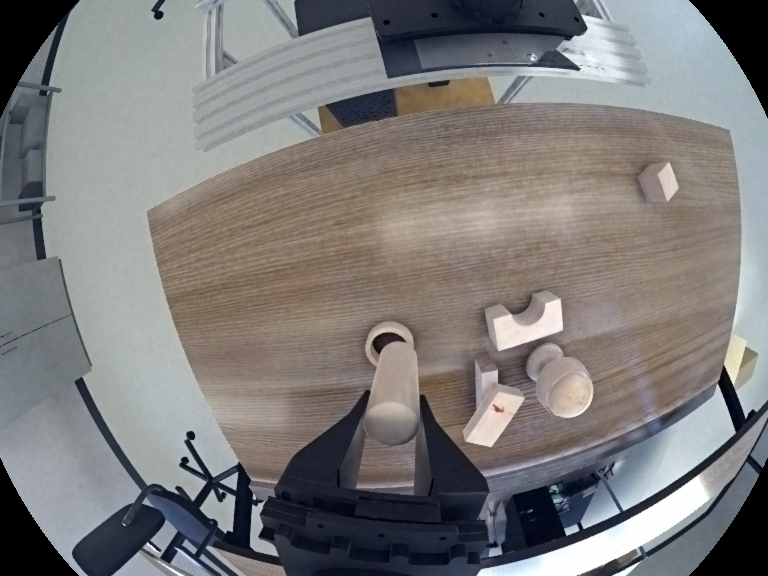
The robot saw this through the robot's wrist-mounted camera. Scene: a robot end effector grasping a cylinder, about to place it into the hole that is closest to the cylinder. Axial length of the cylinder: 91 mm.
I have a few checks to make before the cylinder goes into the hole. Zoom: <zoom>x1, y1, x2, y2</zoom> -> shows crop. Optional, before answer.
<zoom>310, 310, 460, 460</zoom>
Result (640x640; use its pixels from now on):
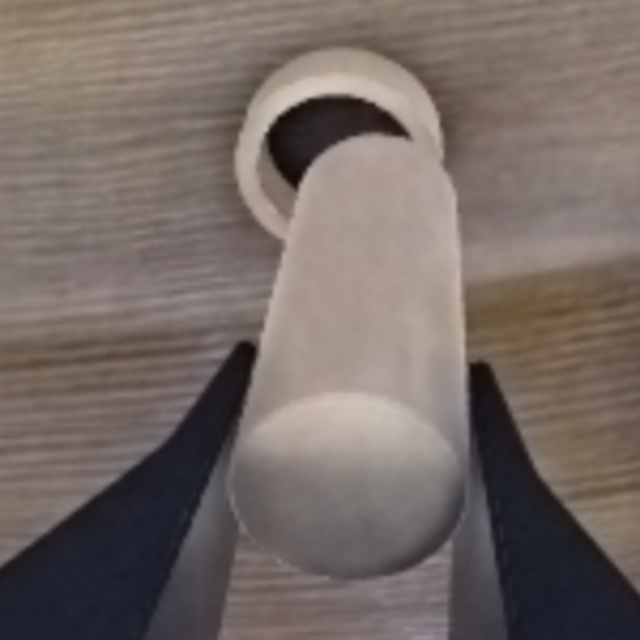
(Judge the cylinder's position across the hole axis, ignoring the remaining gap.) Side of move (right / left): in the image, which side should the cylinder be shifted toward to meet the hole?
Left
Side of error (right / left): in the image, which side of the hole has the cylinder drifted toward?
Right
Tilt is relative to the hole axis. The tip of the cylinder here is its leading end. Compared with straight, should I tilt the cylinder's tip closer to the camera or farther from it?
Closer to the camera.
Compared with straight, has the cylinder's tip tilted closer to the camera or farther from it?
Farther from the camera.
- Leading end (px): [376, 208]
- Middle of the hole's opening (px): [337, 168]
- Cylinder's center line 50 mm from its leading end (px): [365, 336]
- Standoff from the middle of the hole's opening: 15 mm
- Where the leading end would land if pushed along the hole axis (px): [380, 172]
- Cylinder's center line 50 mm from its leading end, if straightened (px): [361, 357]
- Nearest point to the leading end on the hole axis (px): [331, 204]
